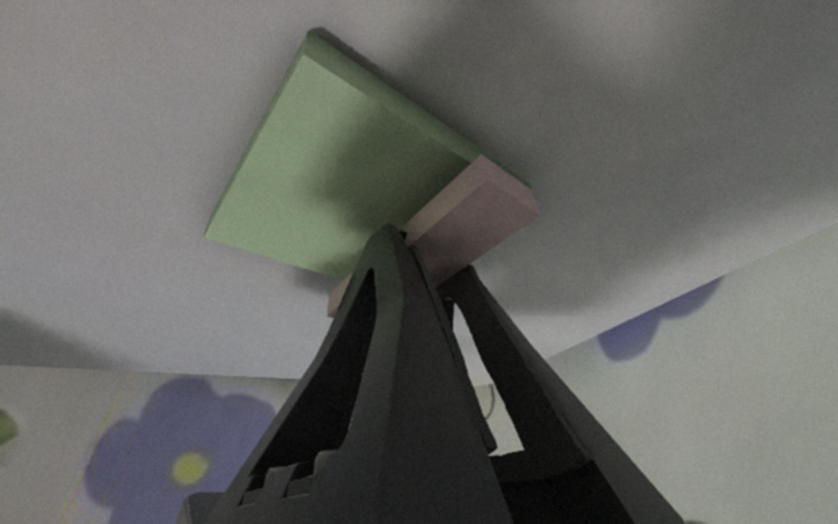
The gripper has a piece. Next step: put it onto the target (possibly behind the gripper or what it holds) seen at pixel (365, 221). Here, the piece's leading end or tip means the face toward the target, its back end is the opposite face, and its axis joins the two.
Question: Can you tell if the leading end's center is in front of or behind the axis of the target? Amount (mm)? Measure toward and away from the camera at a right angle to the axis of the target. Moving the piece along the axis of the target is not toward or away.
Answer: behind, 2 mm
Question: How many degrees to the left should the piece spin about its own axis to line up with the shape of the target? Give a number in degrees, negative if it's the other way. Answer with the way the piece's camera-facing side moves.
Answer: 0
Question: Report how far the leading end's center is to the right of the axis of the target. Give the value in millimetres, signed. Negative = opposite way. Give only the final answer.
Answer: 16
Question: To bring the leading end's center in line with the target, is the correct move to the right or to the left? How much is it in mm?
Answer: left, 16 mm
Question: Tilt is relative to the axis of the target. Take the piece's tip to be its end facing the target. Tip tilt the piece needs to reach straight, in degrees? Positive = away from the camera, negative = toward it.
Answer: -5°
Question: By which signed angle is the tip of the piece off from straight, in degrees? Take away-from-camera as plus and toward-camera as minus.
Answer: +5°
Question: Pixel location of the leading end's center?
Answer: (414, 250)
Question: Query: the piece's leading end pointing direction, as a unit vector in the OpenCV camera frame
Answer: [-0.05, -0.80, 0.59]
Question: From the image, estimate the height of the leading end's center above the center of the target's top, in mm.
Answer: 9 mm
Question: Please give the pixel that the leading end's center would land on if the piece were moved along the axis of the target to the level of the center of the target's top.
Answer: (413, 226)
